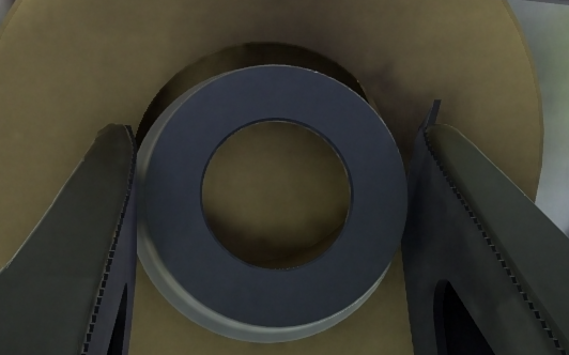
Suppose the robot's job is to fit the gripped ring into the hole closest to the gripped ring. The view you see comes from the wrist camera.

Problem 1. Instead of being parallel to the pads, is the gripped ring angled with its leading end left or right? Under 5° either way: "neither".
neither
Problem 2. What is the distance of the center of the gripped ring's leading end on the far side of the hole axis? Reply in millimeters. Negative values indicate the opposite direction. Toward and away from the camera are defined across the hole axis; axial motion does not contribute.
0.3
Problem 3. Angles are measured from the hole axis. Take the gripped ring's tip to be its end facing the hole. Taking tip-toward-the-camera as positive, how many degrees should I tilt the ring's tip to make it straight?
24.4 degrees
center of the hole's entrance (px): (261, 169)
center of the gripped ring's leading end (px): (265, 202)
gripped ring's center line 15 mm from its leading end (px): (276, 194)
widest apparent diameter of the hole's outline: 260 px
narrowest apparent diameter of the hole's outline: 243 px
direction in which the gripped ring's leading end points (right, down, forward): [-0.03, 0.13, 0.99]
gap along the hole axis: 11.7 mm
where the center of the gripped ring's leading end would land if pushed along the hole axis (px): (257, 173)
